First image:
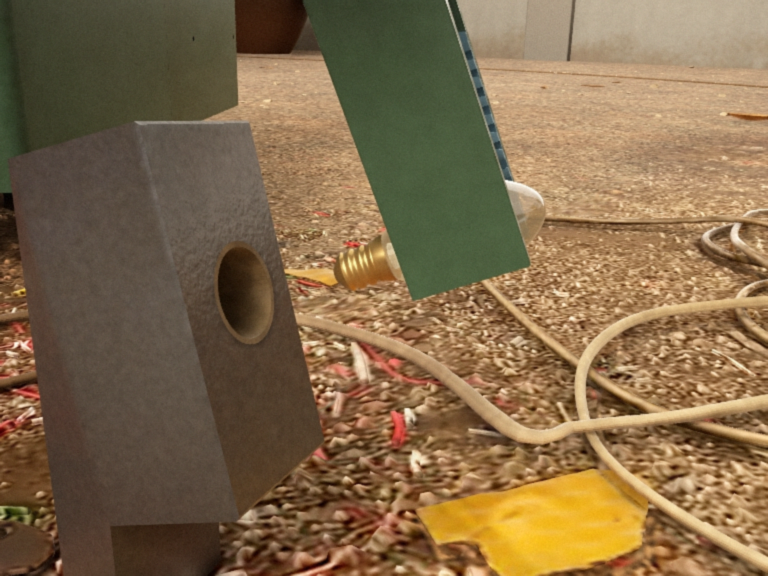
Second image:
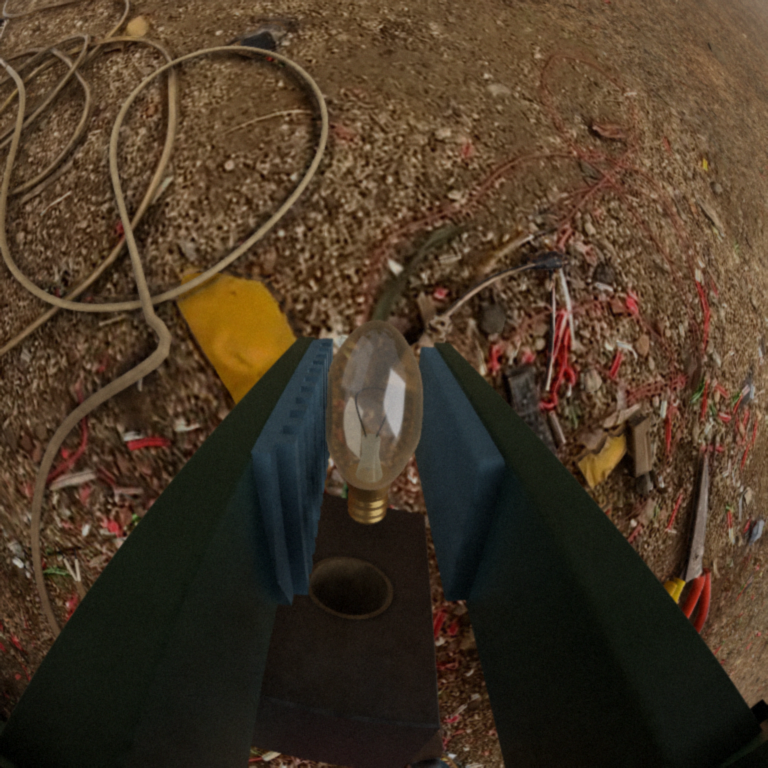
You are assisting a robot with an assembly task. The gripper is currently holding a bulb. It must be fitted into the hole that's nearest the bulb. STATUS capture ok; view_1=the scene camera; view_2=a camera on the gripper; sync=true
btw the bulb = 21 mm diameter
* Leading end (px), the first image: (336, 275)
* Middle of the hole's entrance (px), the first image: (245, 292)
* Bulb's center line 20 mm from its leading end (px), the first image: (419, 246)
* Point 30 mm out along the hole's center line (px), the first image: (360, 272)
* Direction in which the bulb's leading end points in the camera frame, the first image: [-0.91, 0.31, 0.27]
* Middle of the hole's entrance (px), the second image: (349, 585)
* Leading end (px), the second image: (366, 519)
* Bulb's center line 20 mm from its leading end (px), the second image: (370, 450)
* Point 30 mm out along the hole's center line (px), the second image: (372, 498)
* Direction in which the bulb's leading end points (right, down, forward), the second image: [-0.07, 0.92, 0.37]
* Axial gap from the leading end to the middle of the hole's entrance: 24.0 mm
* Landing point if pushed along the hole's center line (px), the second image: (349, 586)
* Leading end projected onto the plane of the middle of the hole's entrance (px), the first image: (245, 291)
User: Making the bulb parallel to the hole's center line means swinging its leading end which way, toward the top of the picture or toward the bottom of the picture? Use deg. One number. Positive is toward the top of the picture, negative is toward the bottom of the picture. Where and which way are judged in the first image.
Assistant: 8.7
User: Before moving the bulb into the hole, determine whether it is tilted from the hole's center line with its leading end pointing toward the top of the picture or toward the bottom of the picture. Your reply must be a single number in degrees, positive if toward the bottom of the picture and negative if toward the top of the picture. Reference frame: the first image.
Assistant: 8.7
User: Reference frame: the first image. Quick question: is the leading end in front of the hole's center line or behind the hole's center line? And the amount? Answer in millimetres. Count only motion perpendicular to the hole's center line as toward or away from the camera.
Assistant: 0.1 mm behind
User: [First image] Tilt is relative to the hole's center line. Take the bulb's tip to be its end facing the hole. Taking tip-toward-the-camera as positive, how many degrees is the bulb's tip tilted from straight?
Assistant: 7.5 degrees
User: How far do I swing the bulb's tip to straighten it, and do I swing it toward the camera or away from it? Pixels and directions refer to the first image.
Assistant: 7.5°, away from the camera
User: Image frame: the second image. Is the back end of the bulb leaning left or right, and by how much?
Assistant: Left, 7.9°
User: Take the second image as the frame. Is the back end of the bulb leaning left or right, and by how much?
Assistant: Left, 7.9°
